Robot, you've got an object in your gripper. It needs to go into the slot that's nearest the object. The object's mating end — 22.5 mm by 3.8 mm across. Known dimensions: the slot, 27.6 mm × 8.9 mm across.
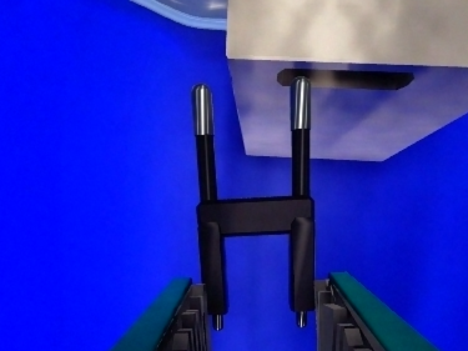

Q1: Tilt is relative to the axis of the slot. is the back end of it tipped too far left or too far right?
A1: right

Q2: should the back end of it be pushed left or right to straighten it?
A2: left
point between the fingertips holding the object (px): [260, 328]
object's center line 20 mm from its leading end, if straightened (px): [244, 191]
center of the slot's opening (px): [343, 79]
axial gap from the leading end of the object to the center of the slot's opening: 4.3 mm
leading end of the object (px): [250, 80]

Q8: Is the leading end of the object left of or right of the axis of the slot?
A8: left

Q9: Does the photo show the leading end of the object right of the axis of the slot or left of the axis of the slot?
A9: left
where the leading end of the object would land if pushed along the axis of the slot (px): [251, 55]

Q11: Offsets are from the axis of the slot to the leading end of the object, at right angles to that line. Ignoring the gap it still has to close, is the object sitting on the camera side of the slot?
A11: Yes

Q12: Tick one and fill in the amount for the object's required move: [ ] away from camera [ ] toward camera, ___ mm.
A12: Away from camera, 10.8 mm

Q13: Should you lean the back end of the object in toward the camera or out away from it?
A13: toward

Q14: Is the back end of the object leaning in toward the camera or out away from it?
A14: away
